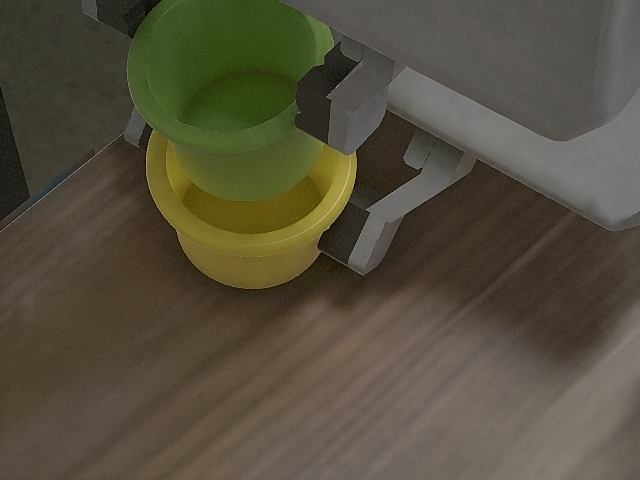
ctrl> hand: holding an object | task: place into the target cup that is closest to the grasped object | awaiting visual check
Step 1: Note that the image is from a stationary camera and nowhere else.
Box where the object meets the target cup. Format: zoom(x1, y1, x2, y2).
zoom(90, 0, 440, 350)
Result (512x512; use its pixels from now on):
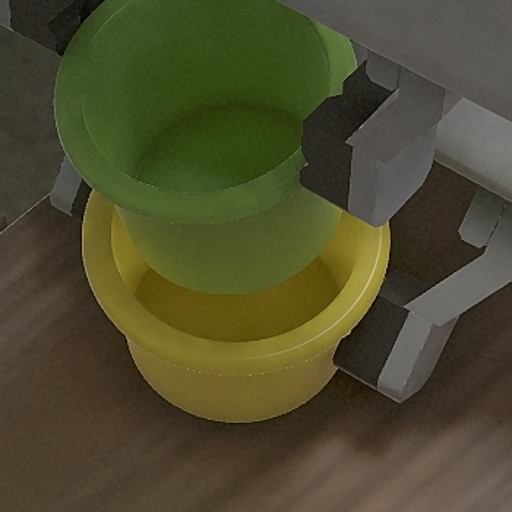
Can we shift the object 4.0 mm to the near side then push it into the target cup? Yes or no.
No. Swing the object's top 7 degrees right, pivoting on its lower end. Then make that move, and slide it straight in.
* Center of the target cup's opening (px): (235, 230)
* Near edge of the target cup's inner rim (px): (239, 341)
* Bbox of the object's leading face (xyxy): [124, 103, 344, 296]
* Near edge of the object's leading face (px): (237, 295)
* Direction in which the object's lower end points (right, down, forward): [0.10, 0.46, 0.88]
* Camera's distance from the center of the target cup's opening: 46.4 cm
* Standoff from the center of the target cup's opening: 4.4 mm
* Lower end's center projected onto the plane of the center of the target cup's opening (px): (234, 210)
